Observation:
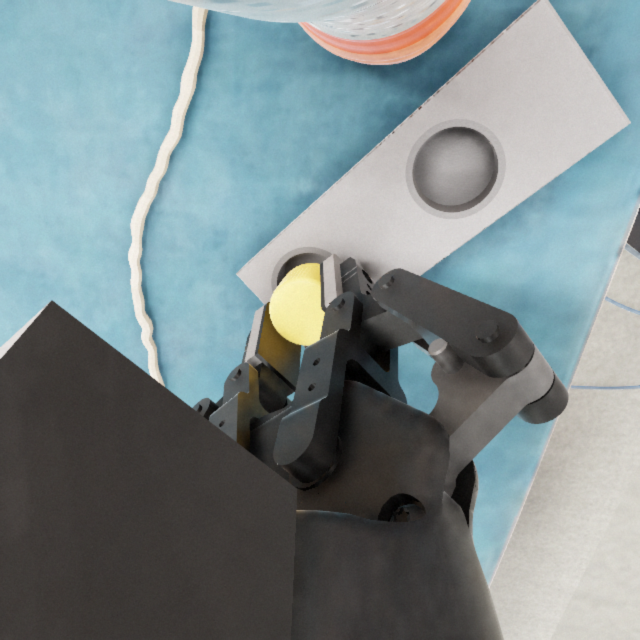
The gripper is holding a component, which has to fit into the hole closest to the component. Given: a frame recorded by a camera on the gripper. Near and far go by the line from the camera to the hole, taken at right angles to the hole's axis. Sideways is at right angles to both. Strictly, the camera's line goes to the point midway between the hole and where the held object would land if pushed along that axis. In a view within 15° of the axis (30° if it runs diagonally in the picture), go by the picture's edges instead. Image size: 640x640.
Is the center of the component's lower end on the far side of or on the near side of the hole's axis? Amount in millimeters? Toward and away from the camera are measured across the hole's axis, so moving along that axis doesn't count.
far side, 2.0 mm
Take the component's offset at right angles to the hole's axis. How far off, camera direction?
2.0 mm too far from the camera.
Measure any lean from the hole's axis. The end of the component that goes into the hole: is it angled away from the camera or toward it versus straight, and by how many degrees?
Away from the camera, 4.3°
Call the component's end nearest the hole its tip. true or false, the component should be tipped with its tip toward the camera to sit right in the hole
true
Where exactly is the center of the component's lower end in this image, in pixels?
(313, 296)
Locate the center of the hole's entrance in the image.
(311, 286)
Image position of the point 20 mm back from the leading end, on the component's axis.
(304, 313)
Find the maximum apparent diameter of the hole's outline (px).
71 px
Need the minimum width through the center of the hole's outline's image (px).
64 px
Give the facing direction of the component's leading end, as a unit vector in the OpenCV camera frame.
[0.17, -0.36, 0.92]
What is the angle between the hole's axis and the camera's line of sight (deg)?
24.8 degrees
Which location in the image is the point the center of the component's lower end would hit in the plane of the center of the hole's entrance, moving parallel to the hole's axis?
(315, 294)
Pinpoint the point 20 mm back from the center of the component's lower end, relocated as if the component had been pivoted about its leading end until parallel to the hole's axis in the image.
(302, 316)
